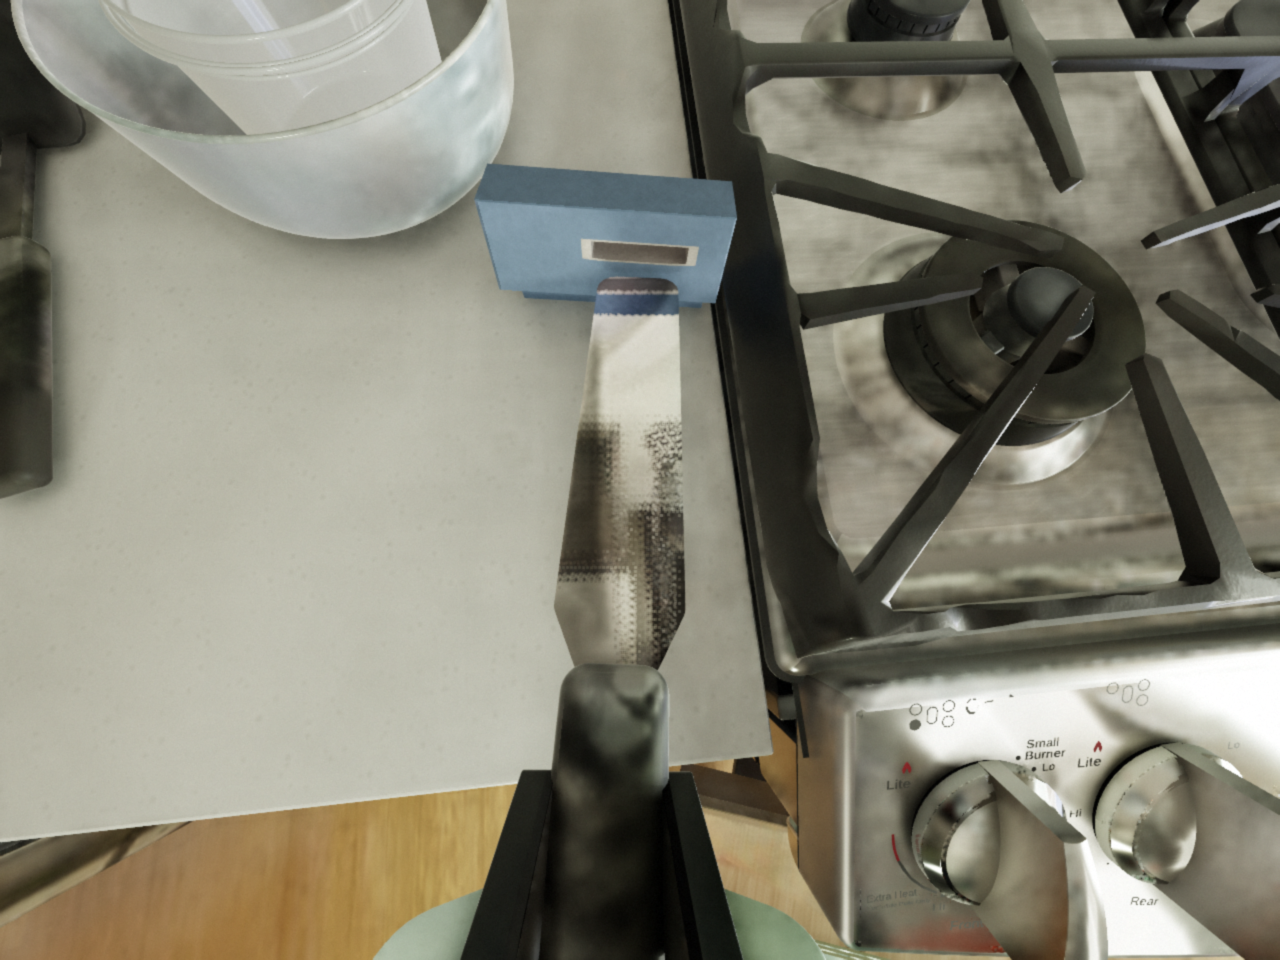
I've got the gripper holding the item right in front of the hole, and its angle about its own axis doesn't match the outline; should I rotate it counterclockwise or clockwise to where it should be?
Rotate it 2° clockwise.

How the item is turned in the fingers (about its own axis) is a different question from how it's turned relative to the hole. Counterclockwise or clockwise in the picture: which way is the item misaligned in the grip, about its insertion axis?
counterclockwise

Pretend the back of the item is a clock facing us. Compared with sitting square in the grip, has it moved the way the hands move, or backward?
It has moved backward, 3°.

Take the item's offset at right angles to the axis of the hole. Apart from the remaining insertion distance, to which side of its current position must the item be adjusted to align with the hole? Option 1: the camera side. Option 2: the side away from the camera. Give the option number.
1

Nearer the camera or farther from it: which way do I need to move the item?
Nearer the camera.
